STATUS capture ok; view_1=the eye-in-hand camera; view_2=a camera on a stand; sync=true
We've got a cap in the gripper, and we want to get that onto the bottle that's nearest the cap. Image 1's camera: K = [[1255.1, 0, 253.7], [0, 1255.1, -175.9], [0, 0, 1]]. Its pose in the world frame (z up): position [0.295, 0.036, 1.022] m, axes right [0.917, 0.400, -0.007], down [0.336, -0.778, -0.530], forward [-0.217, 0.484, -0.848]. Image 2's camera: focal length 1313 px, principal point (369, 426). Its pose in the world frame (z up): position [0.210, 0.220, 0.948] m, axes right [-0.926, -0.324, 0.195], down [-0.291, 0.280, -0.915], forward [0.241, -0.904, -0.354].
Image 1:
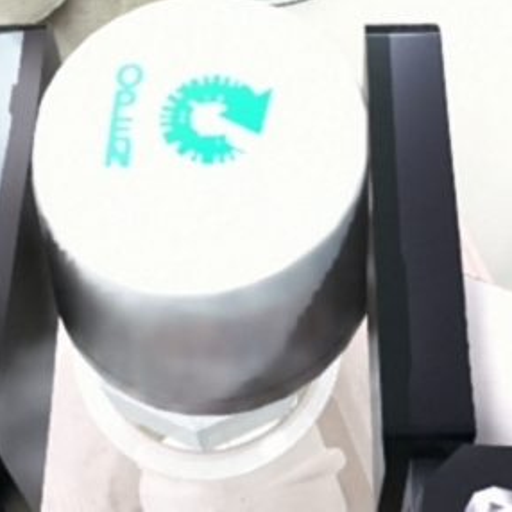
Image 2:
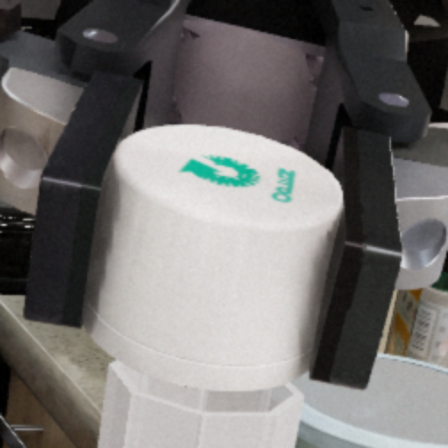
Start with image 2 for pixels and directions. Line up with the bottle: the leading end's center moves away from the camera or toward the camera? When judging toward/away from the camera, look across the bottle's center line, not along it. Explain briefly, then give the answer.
Image 2: leading end at (201, 326), bottle at (207, 379)
Image 1: leading end at (215, 249), bottle at (199, 288)
Let g be the gap along the axis, d the offset away from image 2's camera, and s the offset to the right in image 2
s ≈ -1.9 mm
In image 2 it looks 7.1 mm out along the axis: 0.94 g + 0.34 d = 7.1
In image 1 it looks 3.3 mm out along the axis: 0.21 g - 0.95 d + 0.23 s = 3.3
Solving: g = 8.3 mm, d = -2.1 mm
Final answer: Away
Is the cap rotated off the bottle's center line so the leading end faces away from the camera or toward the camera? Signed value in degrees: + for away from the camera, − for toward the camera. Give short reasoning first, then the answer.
If it were straight, the cap would be seen about 72° from end-on
It's seen about 60° from end-on
Its back end leans 72 - 60 = 12° toward the camera, so its leading end points away from the camera
Final answer: 12
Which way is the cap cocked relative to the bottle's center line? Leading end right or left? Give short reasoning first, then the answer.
Leading end at (201, 326)
20 mm back along its center line: (227, 193)
If it were straight, that would be at (224, 182)
The difference has a component of 4.2 px right
At about 7.79 px/mm, that's 4.2 / 7.79 = 0.5 mm
Its back end leans asin(0.5 / 20) = 1° that way, so its leading end points left
Final answer: Left
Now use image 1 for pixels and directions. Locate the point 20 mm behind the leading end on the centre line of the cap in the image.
(203, 148)
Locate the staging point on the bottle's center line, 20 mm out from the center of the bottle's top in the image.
(190, 241)
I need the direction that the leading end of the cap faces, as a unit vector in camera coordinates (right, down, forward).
[0.03, 0.69, 0.72]
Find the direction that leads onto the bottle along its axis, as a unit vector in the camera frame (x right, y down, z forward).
[0.01, 0.53, 0.85]
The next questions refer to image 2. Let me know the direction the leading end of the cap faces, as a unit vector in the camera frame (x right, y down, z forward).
[-0.23, 0.82, 0.53]
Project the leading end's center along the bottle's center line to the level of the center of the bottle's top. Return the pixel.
(192, 382)
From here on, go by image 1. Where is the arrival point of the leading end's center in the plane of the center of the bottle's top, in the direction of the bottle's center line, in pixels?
(217, 268)
